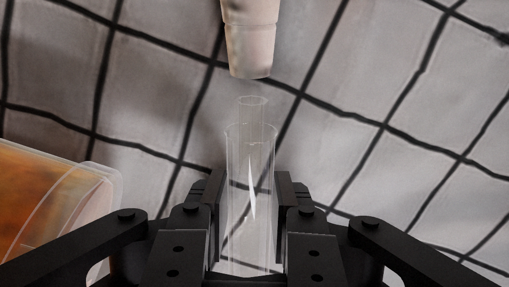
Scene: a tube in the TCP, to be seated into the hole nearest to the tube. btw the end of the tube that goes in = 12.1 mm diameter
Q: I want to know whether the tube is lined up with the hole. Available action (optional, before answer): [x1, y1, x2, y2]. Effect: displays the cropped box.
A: [160, 40, 350, 230]
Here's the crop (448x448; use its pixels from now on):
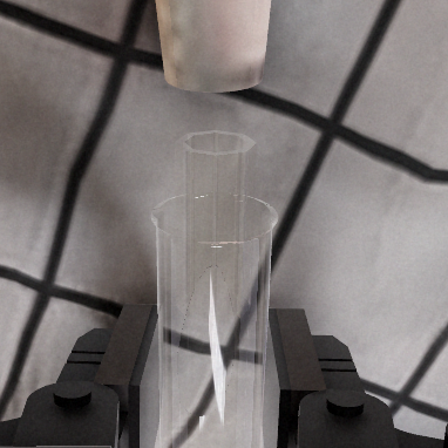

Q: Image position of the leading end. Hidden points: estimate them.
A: (215, 142)

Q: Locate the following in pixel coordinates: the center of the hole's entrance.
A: (213, 79)

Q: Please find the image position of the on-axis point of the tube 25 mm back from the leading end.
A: (213, 282)

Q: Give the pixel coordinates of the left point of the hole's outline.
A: (169, 79)

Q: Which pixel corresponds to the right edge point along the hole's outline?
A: (257, 79)

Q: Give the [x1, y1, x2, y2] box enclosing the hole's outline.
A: [170, 68, 257, 91]

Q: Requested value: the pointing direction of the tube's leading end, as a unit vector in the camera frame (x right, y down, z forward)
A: [0.02, -0.91, -0.42]

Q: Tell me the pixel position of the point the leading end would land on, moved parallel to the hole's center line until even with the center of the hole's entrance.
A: (215, 76)

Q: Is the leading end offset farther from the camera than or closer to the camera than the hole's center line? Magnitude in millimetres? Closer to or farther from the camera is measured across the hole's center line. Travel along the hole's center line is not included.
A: 1.6 mm farther

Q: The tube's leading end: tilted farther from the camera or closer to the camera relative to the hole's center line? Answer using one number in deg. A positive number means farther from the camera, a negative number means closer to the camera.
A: +1

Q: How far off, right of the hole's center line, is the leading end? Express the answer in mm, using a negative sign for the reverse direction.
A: +0.2

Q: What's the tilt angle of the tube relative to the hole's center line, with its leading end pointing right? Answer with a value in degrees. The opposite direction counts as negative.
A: +1

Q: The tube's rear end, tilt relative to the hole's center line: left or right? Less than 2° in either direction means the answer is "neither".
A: neither

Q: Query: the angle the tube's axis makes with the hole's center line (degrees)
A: 2
